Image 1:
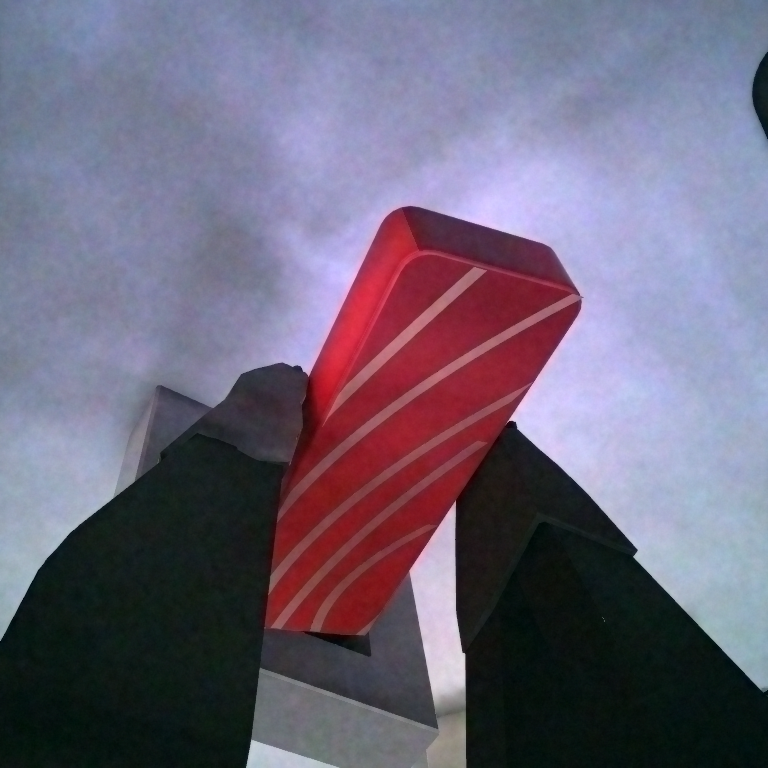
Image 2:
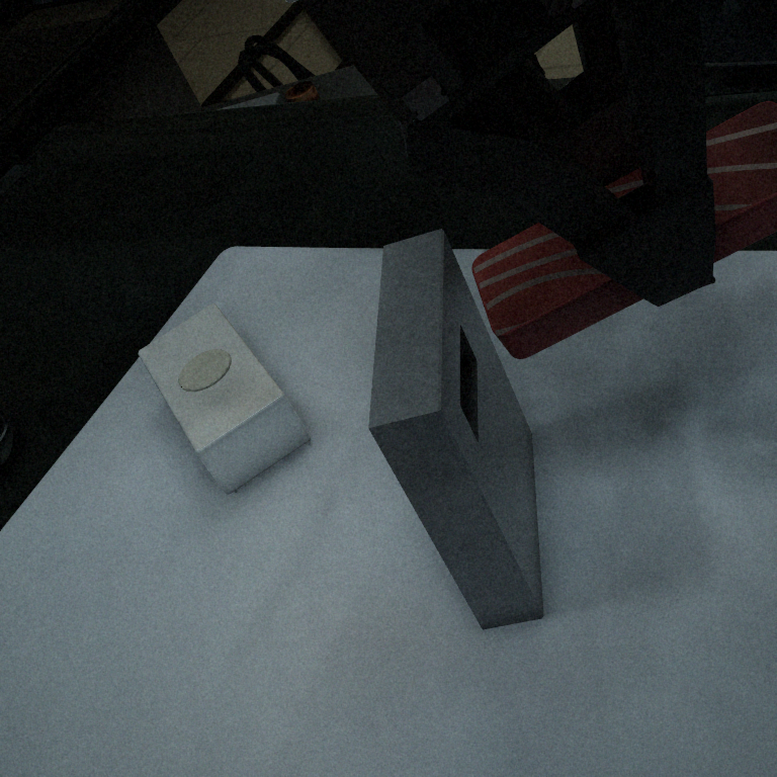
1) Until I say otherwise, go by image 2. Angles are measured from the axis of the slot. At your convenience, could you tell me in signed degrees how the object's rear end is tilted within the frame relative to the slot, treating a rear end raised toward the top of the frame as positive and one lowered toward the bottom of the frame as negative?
+12.5°
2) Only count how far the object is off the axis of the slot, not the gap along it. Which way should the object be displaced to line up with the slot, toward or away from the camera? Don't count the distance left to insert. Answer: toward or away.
away
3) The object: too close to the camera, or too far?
Too close
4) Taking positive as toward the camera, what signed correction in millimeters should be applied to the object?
-1.4 mm
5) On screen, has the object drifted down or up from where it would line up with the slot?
Up
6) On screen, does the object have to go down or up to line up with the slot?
Down
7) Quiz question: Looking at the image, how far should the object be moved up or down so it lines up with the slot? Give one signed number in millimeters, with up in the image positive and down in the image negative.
-14.3 mm
